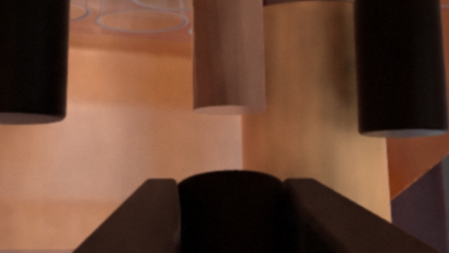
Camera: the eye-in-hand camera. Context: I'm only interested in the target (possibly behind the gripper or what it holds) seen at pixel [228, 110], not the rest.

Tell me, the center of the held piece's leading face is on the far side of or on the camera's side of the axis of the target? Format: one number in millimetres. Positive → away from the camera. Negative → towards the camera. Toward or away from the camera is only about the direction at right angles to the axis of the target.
-9
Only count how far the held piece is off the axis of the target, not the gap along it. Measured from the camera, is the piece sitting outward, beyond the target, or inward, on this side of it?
Inward
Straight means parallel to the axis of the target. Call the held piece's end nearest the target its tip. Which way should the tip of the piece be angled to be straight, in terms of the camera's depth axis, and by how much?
Toward the camera, 14°
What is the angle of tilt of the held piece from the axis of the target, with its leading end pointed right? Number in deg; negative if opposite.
-2
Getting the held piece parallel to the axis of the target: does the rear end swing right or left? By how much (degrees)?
2° left
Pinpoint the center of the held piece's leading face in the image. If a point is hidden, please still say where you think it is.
[229, 184]
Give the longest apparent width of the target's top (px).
73
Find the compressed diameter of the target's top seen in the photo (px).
10
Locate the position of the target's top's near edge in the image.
[228, 105]
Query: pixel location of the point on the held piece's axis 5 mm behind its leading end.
[231, 221]
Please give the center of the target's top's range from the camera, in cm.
12.0 cm
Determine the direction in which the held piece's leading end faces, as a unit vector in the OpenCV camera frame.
[-0.01, -0.88, 0.47]
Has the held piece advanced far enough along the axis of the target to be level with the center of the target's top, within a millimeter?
No
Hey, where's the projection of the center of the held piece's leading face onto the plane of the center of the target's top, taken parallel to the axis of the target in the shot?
[227, 101]
